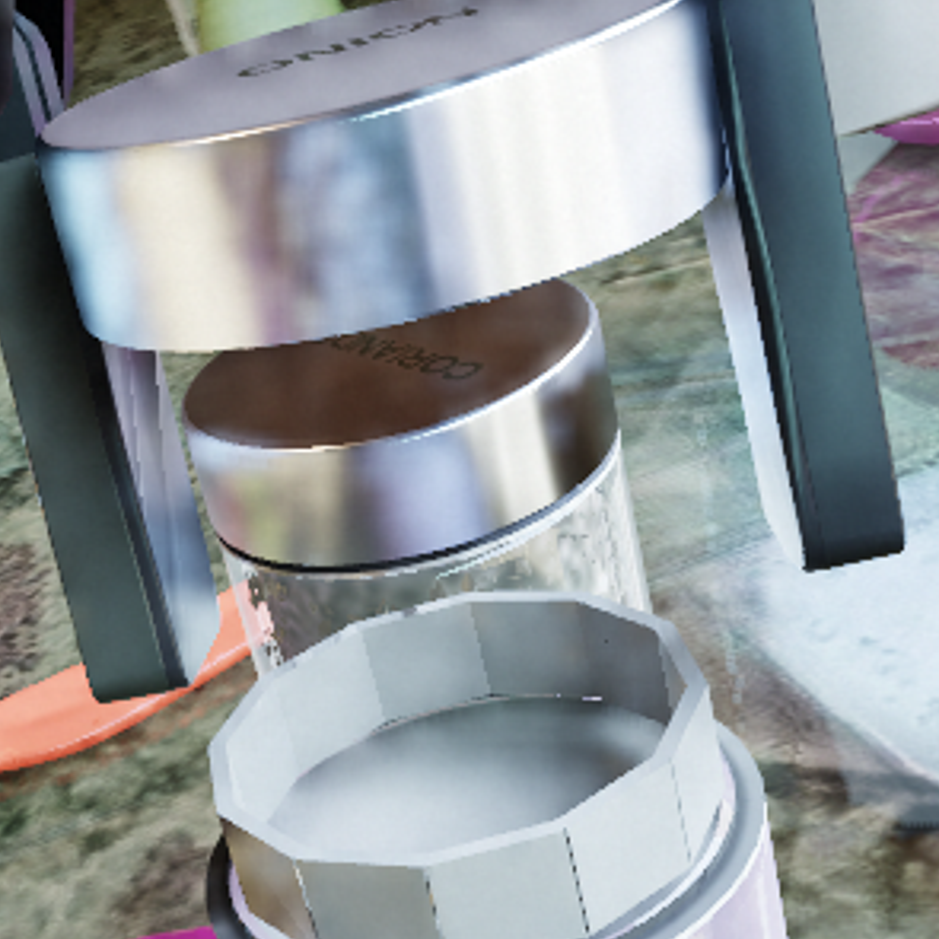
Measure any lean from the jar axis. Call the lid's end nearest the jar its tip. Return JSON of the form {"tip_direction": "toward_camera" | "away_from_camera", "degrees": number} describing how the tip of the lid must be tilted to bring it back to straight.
{"tip_direction": "away_from_camera", "degrees": 6}

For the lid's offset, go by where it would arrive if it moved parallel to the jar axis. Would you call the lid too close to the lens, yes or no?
No

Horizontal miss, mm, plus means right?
4 mm
